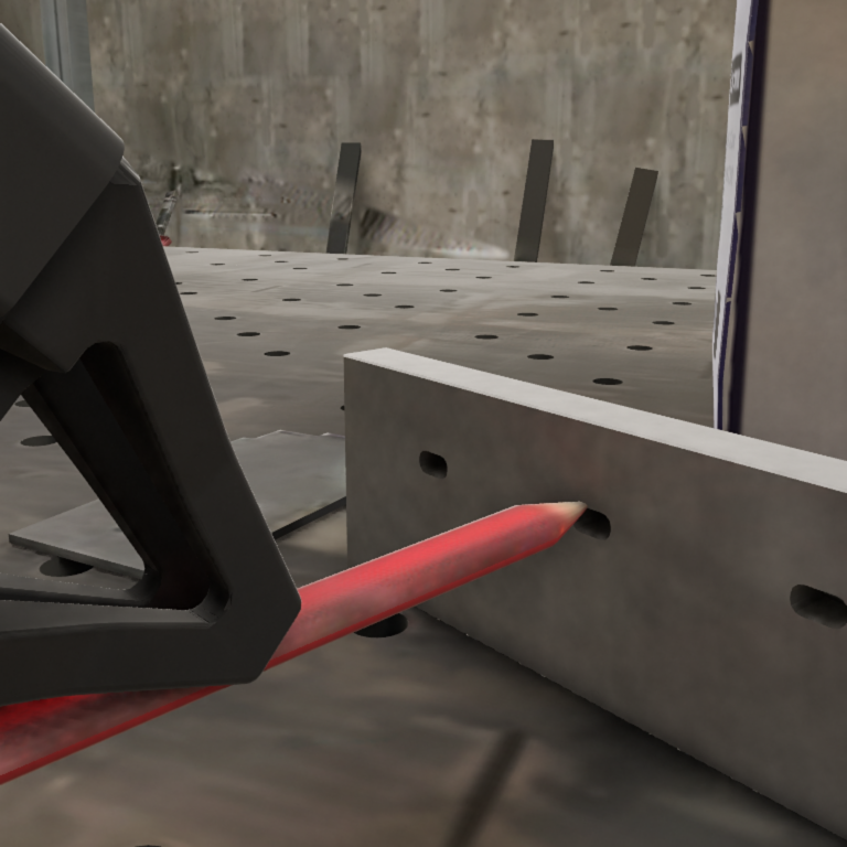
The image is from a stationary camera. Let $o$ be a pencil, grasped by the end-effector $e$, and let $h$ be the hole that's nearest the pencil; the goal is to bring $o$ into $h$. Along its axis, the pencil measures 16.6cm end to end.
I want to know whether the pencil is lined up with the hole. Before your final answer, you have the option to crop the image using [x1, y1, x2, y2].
[420, 390, 660, 630]
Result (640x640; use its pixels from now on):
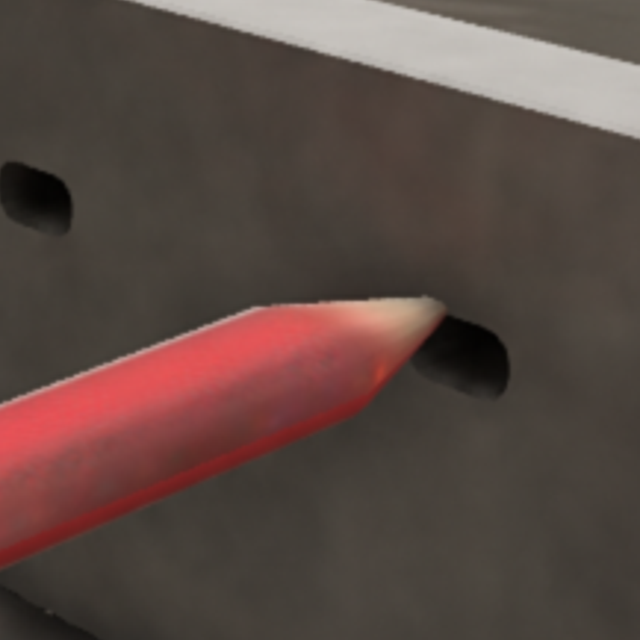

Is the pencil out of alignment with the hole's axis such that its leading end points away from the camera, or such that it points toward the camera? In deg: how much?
0 deg

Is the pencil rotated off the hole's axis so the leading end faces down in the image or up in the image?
Up

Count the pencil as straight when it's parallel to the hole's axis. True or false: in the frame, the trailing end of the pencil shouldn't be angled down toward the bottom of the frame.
True

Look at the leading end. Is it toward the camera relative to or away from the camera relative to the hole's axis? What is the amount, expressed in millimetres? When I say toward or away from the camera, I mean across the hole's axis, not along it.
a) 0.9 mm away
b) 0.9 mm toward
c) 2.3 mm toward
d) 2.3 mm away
c
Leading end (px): (434, 307)
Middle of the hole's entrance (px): (456, 354)
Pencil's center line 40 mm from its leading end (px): (55, 461)
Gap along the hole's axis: 3.0 mm
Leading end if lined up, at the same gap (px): (431, 362)
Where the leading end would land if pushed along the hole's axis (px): (459, 299)
